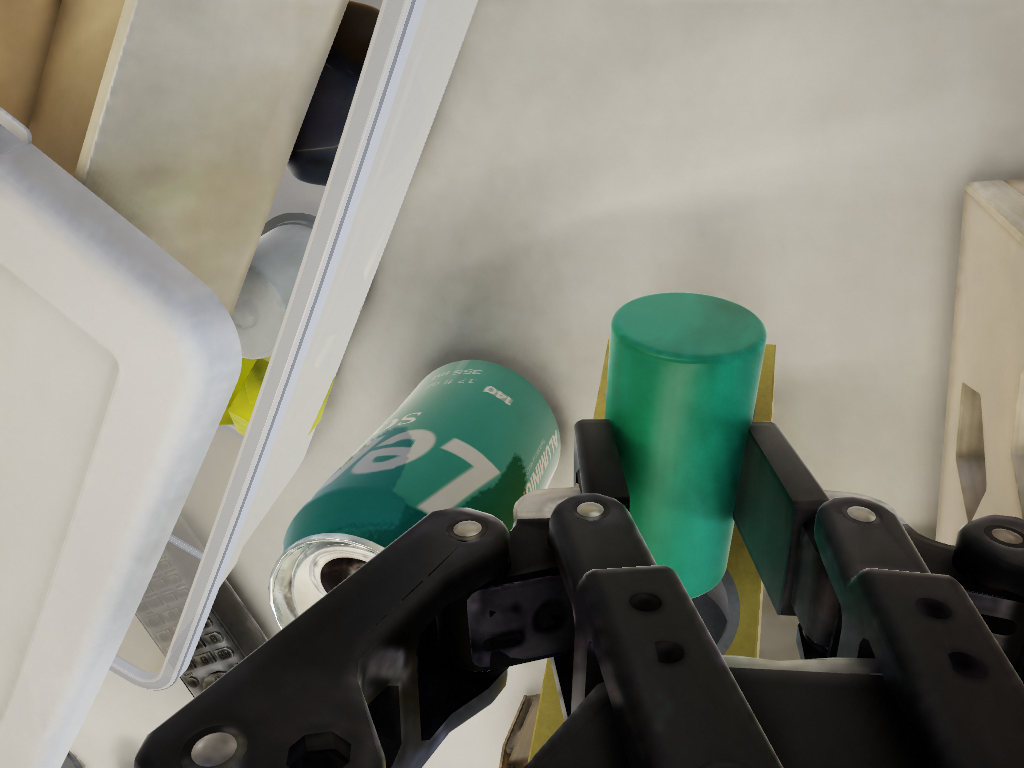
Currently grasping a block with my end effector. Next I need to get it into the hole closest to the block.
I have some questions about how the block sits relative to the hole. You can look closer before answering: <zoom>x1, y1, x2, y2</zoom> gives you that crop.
<zoom>430, 218, 980, 768</zoom>
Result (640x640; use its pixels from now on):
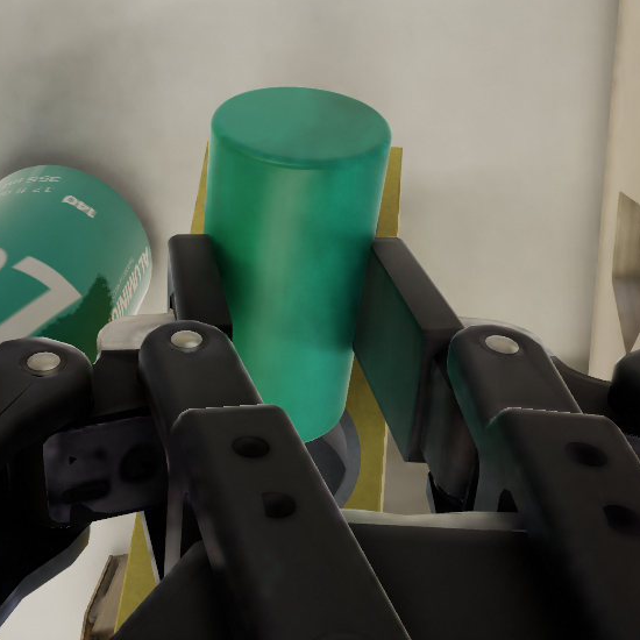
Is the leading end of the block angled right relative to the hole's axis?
No
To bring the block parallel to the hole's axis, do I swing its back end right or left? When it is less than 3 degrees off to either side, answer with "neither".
Left
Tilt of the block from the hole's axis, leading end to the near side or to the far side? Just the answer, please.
Near side
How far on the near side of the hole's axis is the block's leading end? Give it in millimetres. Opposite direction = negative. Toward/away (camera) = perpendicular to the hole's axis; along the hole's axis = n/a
-5.0
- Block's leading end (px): (268, 393)
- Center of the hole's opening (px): (272, 450)
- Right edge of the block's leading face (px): (342, 391)
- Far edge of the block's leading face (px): (247, 345)
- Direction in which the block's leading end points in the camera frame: [0.01, 0.86, 0.51]
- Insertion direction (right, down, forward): [0.24, 0.54, 0.80]
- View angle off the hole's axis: 19 degrees
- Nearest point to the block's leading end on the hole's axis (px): (264, 419)
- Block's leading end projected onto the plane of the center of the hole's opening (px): (276, 425)
